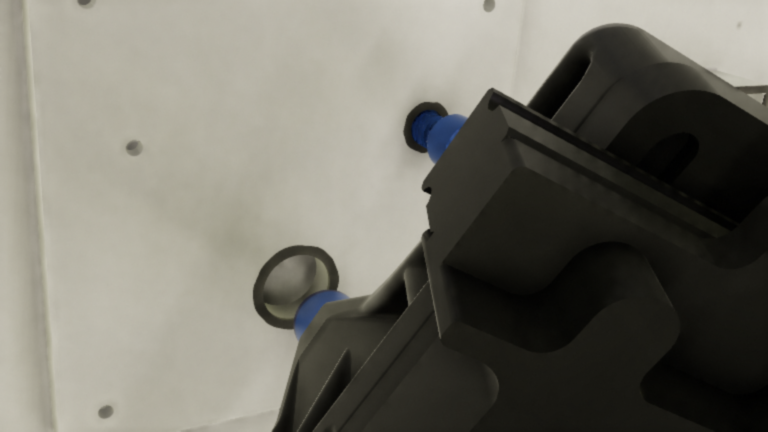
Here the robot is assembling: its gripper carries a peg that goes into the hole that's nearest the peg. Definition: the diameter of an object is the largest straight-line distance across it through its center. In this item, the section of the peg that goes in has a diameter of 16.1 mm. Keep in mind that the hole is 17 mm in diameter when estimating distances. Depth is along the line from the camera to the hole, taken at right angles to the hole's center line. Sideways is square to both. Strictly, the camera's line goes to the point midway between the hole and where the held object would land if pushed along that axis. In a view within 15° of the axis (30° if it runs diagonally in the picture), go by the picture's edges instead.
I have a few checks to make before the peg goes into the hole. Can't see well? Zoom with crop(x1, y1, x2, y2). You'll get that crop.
crop(230, 212, 450, 432)
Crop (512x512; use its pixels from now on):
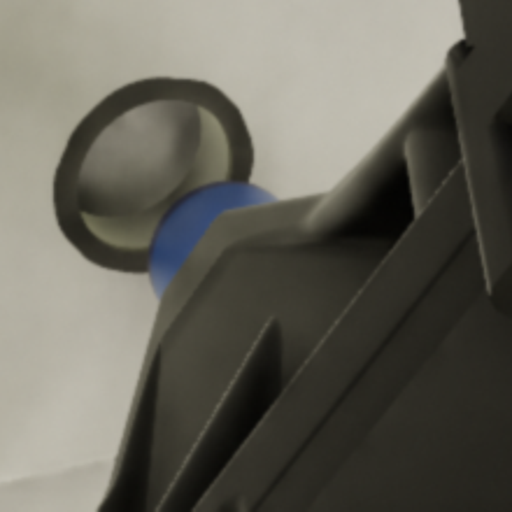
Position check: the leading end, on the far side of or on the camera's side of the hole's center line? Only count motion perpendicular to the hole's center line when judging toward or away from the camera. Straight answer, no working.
far side
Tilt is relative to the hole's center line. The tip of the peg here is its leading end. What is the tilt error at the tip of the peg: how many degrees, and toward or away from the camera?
18° away from the camera
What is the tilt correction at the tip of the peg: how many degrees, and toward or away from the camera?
18° toward the camera
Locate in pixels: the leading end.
(224, 256)
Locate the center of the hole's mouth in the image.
(156, 176)
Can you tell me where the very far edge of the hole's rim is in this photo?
(201, 227)
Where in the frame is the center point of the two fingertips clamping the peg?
(282, 284)
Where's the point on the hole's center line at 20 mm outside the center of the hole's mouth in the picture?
(238, 267)
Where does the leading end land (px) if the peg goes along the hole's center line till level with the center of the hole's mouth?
(201, 231)
